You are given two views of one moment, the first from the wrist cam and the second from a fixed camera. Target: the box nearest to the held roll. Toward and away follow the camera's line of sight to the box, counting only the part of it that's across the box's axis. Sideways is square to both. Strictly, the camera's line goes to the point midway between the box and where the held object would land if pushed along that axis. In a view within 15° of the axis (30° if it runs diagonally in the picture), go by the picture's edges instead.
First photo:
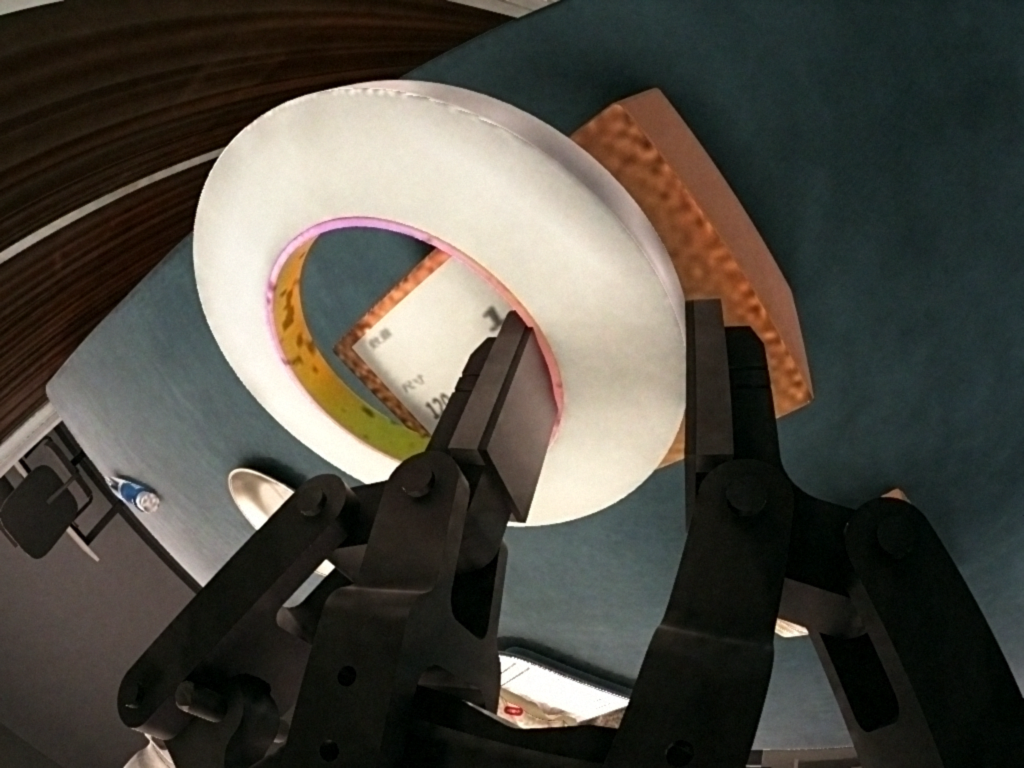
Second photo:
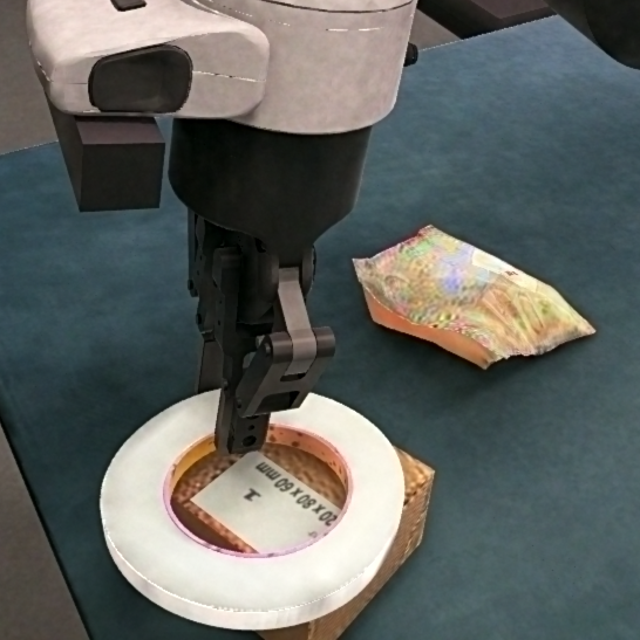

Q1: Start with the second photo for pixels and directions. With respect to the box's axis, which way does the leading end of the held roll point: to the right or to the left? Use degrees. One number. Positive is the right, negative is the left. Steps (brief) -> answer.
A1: Leading end at (260, 501)
10 mm back along its center line: (262, 485)
If it were straight, that would be at (259, 486)
The difference has a component of 3.0 px to the right
At about 2.42 px/mm, that's 3.0 / 2.42 = 1.2 mm
Its tail end leans asin(1.2 / 10) = 7° that way, so its leading end points to the left
Answer: -7

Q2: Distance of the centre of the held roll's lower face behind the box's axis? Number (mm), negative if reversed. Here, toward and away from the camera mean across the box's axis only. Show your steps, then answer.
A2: The second photo: leading end at (260, 501), box at (281, 468)
The first photo: leading end at (427, 346), box at (543, 374)
Let g be the gap along the axis, d the offset away from the second photo's camera, and s the offset to the right in the second photo
s ≈ -10.0 mm
In the second photo it looks -13.1 mm out along the axis: 0.63 g + 0.77 d + 0.01 s = -13.1
In the first photo it looks 6.6 mm out along the axis: 0.63 g - 0.25 d + 0.74 s = 6.6
Solving: g = 11.7 mm, d = -26.5 mm
Answer: -26.5

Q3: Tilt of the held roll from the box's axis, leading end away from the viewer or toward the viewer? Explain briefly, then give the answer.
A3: If it were straight, the held roll would be seen about 38° from end-on
It's seen about 42° from end-on
Its tail end leans 42 - 38 = 4° away from the viewer, so its leading end points toward the viewer
Answer: Toward
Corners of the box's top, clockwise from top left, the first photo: (329, 351), (609, 89), (820, 406), (505, 525)
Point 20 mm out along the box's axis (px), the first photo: (518, 423)
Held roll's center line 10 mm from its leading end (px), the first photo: (411, 374)
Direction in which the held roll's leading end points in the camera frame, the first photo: [0.26, -0.69, 0.68]
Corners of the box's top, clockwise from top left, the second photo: (122, 465), (258, 359), (436, 470), (311, 605)
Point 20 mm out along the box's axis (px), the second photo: (280, 439)
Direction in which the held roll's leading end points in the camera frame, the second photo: [-0.19, 0.85, 0.49]
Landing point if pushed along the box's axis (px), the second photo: (261, 518)
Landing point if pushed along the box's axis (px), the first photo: (448, 322)

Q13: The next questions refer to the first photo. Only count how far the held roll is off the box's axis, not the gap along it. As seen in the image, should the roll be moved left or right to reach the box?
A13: Right

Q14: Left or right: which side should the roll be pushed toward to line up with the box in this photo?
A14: right
